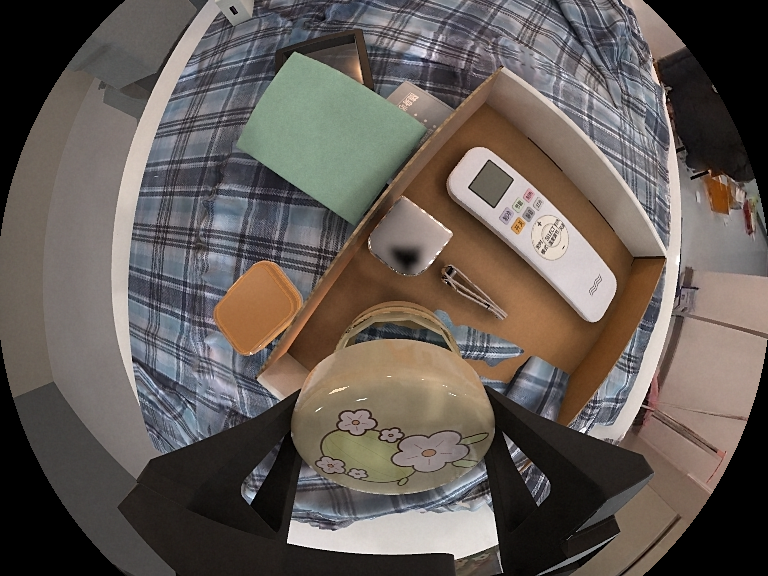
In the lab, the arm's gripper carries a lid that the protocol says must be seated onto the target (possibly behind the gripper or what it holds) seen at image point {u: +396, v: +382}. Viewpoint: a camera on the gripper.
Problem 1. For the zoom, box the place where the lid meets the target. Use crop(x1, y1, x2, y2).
crop(240, 260, 540, 560)
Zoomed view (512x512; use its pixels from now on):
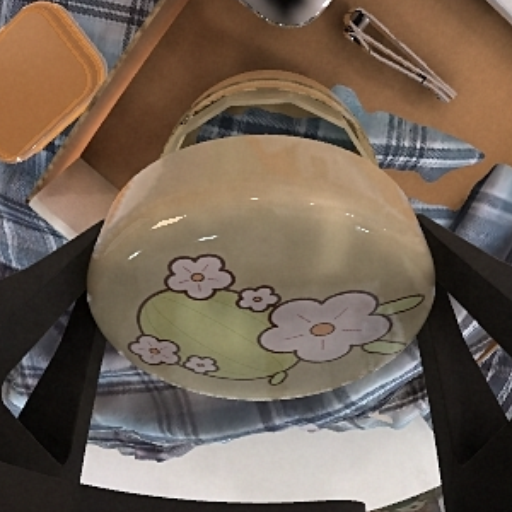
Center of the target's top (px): (267, 208)
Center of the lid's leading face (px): (260, 268)
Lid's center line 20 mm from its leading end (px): (261, 337)
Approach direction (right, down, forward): [0.05, -0.10, 0.99]
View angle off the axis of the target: 26°
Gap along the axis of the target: 32.2 mm
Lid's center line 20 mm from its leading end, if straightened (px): (258, 321)
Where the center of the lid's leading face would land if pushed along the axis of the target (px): (263, 210)

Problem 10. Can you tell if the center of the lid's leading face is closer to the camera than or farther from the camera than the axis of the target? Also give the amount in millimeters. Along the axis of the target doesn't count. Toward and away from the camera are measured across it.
Farther, 0.7 mm

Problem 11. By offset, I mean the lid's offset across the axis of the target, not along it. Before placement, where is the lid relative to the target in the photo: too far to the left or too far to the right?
It's too far to the left.

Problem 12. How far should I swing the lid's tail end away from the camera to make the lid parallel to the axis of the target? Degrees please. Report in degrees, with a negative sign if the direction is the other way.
-15

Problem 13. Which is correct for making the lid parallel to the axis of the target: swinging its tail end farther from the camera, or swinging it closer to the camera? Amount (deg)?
Closer, 15°

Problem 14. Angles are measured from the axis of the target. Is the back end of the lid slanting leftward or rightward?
It slants rightward.

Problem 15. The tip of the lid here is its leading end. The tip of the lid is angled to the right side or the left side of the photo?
It is angled to the left side.
